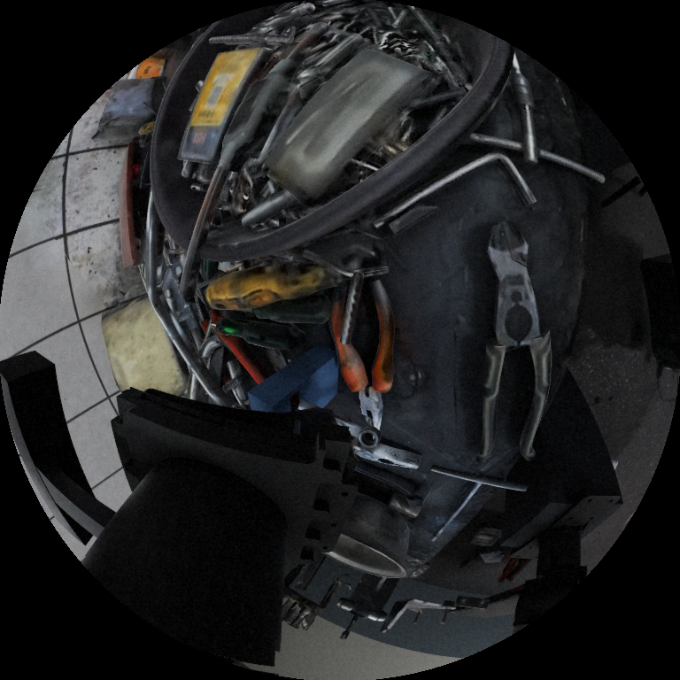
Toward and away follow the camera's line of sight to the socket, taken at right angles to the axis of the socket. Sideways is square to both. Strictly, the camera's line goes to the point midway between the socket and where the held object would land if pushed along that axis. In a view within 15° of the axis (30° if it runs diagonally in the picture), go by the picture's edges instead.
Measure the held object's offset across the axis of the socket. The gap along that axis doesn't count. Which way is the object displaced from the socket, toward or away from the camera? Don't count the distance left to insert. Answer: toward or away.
away

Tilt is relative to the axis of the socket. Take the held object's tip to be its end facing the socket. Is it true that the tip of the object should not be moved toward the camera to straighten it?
Yes

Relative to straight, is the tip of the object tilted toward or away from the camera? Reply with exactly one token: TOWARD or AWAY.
TOWARD
